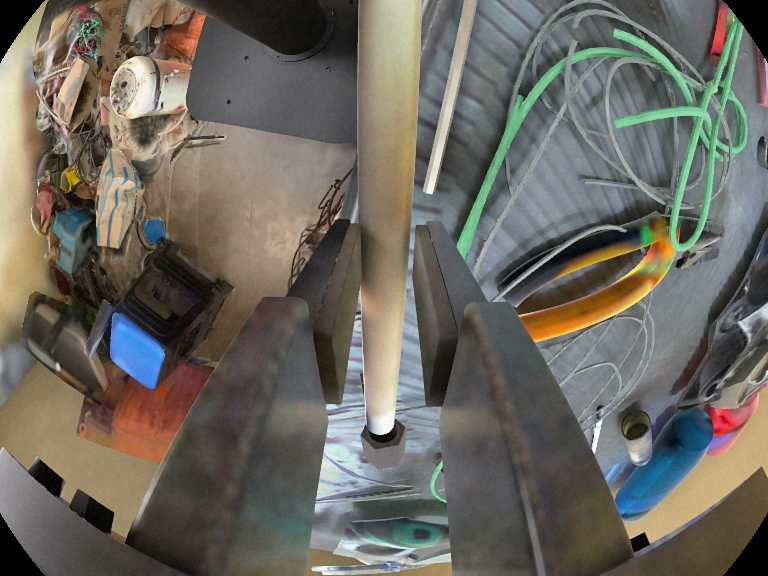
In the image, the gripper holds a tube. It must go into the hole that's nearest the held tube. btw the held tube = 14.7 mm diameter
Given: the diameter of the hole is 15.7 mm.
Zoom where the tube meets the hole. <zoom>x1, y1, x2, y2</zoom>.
<zoom>330, 300, 490, 460</zoom>
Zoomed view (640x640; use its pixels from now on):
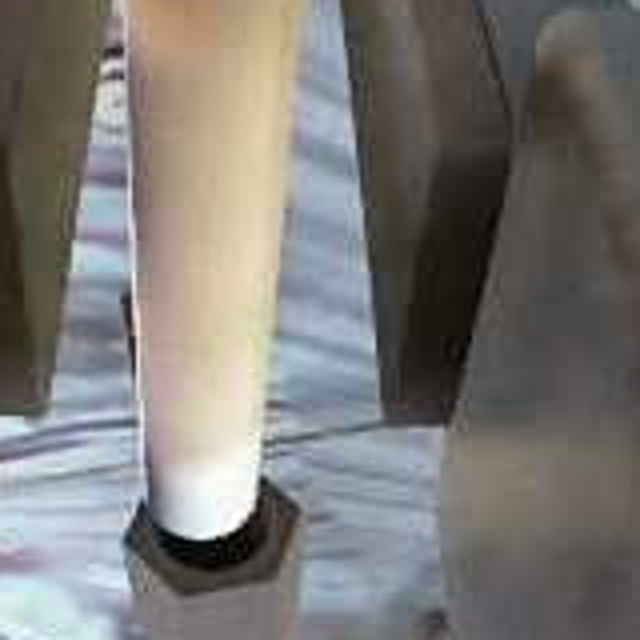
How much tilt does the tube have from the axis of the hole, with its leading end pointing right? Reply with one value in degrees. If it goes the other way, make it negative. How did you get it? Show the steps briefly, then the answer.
Leading end at (200, 492)
50 mm back along its center line: (205, 256)
If it were straight, that would be at (174, 220)
The difference has a component of 27.7 px right
At about 9.73 px/mm, that's 27.7 / 9.73 = 2.8 mm
Its back end leans asin(2.8 / 50) = 3° that way, so its leading end points left
Answer: -3
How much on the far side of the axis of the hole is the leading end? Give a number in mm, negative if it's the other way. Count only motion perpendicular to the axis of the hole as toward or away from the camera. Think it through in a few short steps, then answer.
Leading end at (200, 492), hole at (212, 524)
Gap along the axis ≈ 11.4 mm
Pushed straight in, it lands at (204, 537)
Its miss has a component of 12.1 px toward the camera
Scale that way ≈ 5.82 px/mm
Offset = 12.1 / 5.82 = 2.1 mm
Answer: -2.1
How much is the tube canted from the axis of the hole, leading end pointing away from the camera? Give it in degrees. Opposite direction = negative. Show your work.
Leading end at (200, 492)
50 mm back along its center line: (205, 256)
If it were straight, that would be at (174, 220)
The difference has a component of 35.9 px toward the camera
At about 6.63 px/mm, that's 35.9 / 6.63 = 5.4 mm
Its back end leans asin(5.4 / 50) = 6° that way, so its leading end points away from the camera
Answer: 6
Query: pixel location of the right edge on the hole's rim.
(269, 519)
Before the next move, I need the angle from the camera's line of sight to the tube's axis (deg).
29°
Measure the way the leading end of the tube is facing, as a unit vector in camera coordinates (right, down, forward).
[-0.02, 0.81, 0.59]
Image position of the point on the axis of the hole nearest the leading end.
(208, 479)
